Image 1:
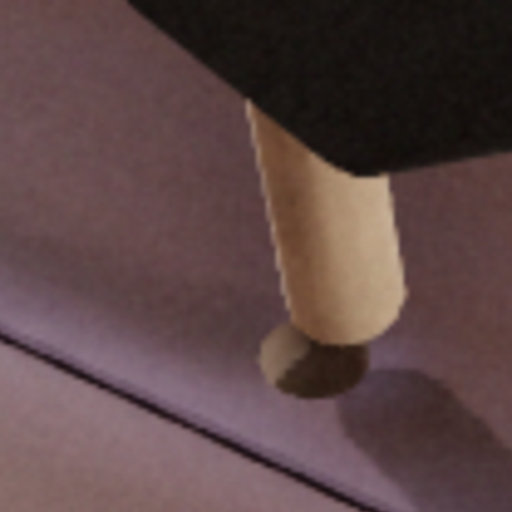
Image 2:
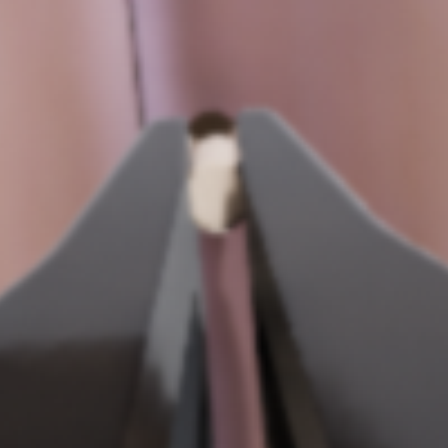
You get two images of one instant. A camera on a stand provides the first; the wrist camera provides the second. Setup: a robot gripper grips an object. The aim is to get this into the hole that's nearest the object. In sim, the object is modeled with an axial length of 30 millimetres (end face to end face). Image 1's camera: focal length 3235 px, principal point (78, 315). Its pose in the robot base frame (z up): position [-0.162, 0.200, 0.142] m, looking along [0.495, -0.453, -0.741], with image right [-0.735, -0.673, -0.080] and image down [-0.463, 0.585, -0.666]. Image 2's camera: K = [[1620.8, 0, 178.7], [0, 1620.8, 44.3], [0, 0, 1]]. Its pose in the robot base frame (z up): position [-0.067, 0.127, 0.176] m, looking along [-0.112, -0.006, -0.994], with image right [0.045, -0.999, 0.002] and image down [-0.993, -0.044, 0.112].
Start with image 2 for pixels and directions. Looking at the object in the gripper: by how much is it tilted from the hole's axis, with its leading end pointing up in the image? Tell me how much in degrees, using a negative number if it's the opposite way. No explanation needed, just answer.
-6
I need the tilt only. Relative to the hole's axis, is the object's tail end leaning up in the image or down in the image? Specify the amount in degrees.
Up, 6°
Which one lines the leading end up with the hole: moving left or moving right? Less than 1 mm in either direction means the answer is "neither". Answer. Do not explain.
neither
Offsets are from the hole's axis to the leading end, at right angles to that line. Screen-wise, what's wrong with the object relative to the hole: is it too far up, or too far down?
It's too far down on the screen.
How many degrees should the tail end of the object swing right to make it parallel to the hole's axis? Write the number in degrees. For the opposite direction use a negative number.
2
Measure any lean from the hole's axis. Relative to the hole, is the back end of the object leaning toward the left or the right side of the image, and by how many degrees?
Toward the left side, 2 degrees
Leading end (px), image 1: (347, 309)
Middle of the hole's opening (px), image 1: (314, 356)
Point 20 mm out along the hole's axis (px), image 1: (303, 58)
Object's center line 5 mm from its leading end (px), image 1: (334, 234)
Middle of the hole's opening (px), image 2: (212, 138)
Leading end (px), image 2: (218, 164)
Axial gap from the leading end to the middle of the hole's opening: 4 mm
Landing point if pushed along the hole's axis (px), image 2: (217, 156)
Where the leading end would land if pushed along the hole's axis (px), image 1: (349, 367)
